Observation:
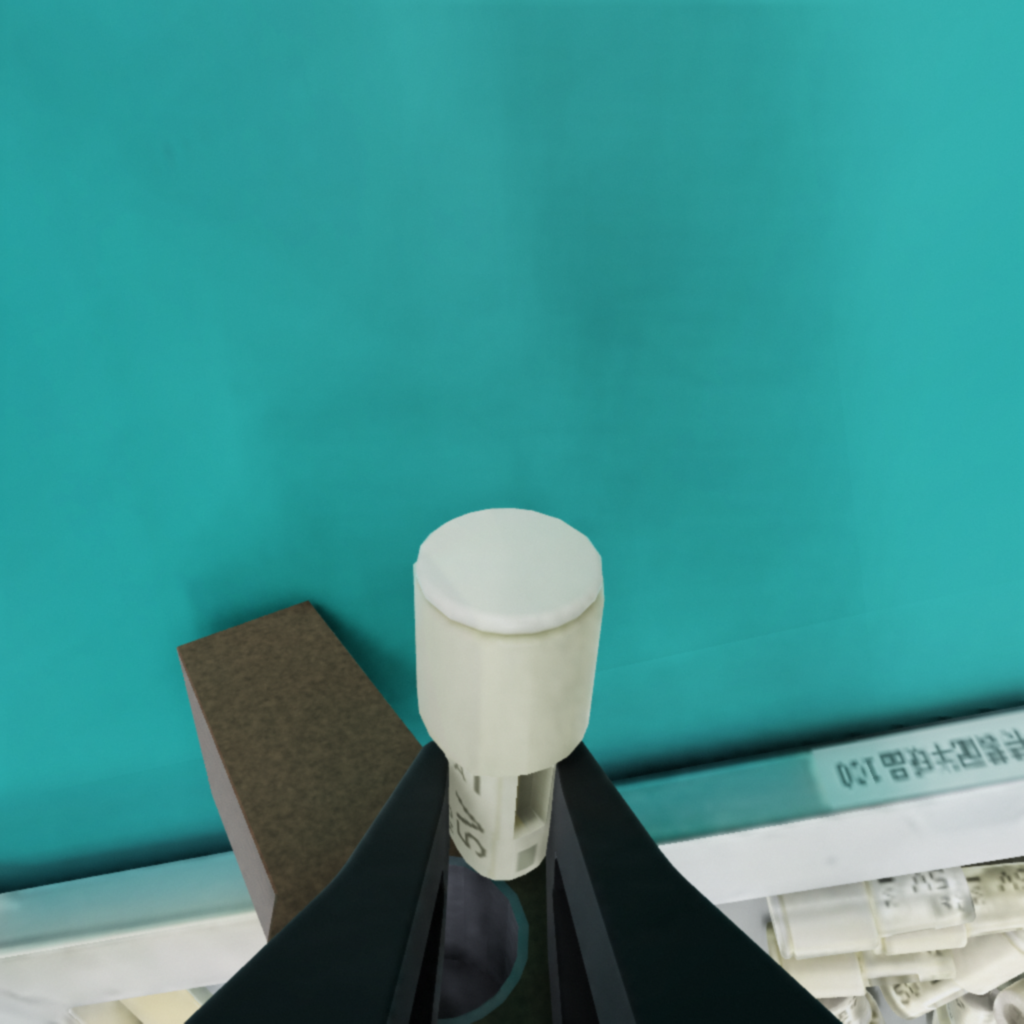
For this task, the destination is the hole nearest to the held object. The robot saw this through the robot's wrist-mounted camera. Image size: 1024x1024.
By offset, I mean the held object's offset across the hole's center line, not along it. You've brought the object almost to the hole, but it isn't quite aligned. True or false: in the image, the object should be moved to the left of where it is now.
True
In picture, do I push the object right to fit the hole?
No
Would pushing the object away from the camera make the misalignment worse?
Yes
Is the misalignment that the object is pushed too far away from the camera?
Yes
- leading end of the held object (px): (496,833)
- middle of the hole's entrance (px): (436,936)
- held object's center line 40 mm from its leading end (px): (508,592)
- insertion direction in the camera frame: [-0.03, 0.83, 0.56]
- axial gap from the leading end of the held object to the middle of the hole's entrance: 0.022 m
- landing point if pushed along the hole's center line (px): (492,927)
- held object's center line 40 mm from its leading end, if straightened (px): (506,592)
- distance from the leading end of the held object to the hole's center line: 0.008 m
